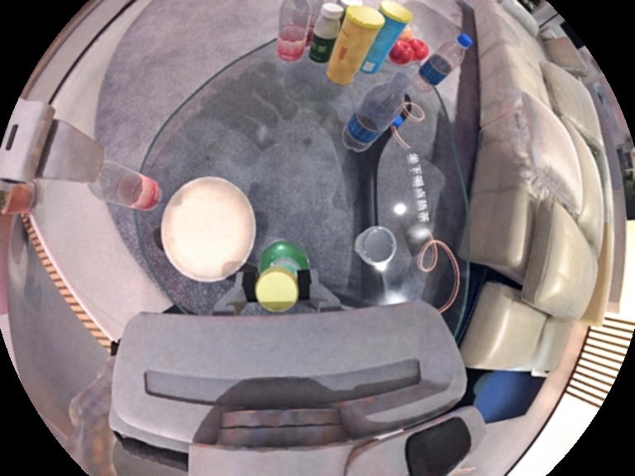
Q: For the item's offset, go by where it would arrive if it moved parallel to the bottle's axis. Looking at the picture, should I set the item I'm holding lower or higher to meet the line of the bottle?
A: higher
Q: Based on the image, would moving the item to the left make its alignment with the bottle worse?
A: Yes
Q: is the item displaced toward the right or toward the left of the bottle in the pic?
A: toward the left
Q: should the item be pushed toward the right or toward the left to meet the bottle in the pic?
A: toward the right
